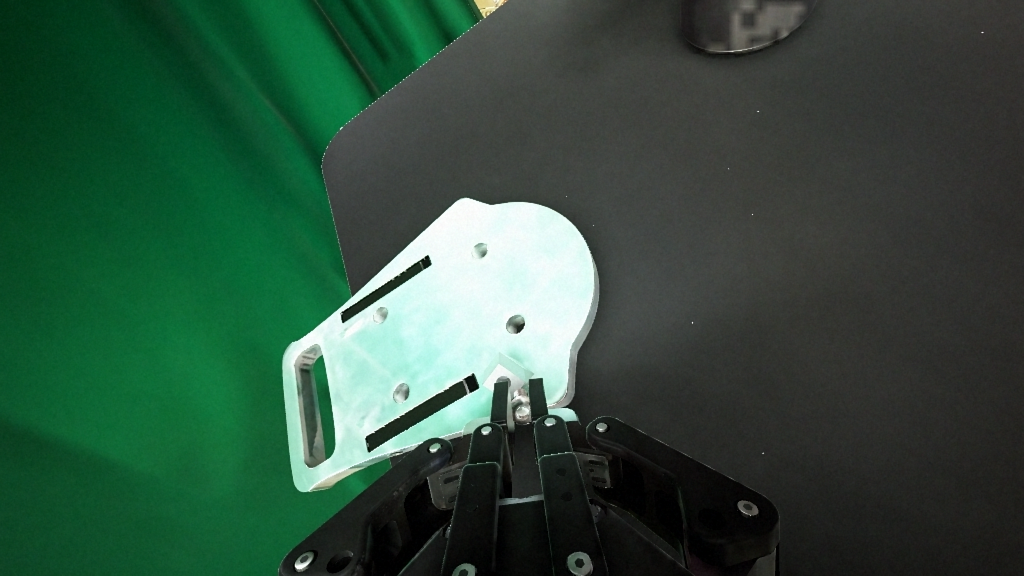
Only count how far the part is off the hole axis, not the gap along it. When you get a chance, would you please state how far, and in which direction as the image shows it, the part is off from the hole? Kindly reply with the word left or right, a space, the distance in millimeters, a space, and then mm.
right 9 mm
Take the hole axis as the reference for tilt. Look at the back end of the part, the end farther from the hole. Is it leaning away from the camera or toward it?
Toward it
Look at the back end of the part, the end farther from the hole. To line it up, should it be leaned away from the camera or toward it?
Away
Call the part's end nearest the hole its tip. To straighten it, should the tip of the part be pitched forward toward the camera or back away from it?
The tip should be pitched forward toward the camera.
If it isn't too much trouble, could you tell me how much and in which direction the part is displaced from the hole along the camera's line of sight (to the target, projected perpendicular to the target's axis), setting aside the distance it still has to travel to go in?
7 mm away from the camera
